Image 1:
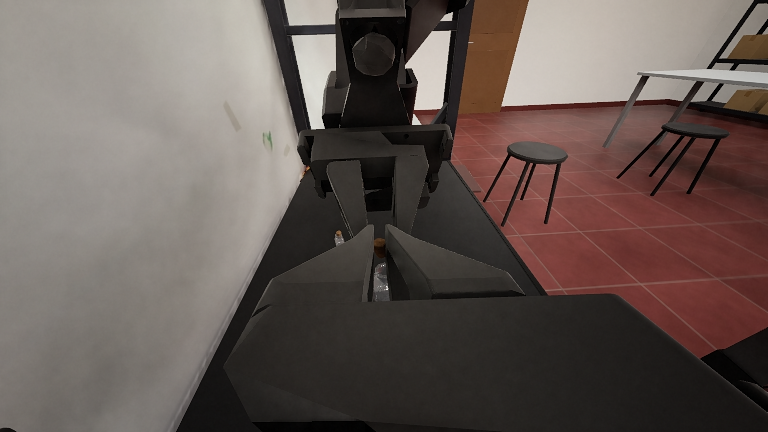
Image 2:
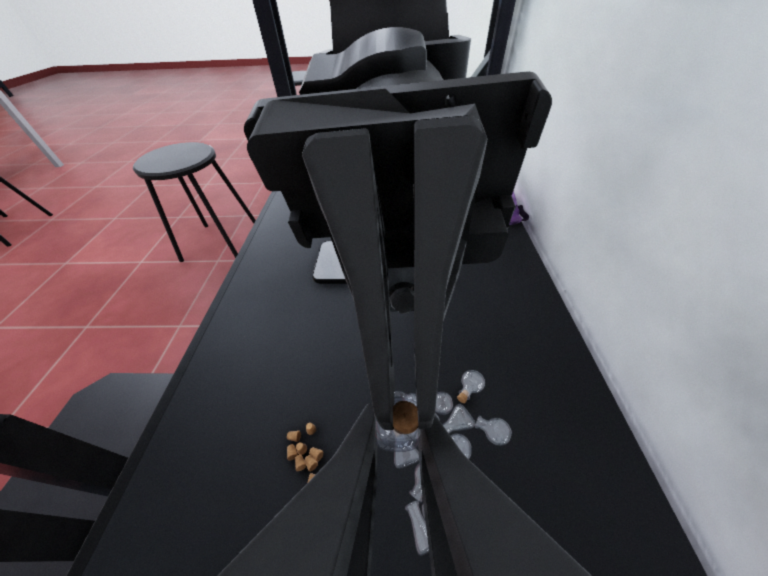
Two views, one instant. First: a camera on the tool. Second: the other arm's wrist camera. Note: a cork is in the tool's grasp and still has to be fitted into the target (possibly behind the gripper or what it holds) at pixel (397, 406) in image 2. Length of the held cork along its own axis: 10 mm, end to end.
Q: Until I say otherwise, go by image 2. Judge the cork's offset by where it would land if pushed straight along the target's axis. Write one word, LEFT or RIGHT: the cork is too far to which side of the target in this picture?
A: RIGHT
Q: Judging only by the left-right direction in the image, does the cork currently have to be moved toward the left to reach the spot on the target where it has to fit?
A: Yes
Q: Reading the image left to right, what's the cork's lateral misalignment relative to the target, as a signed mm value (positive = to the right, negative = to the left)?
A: +1.2 mm
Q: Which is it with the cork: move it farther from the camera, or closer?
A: Move it farther from the camera, 6.5 mm.
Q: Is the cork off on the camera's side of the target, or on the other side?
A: the camera's side
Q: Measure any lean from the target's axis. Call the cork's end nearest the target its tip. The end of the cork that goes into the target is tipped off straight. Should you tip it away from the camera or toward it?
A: toward
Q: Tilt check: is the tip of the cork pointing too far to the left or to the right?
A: left
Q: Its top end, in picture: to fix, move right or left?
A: left
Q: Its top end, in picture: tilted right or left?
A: right
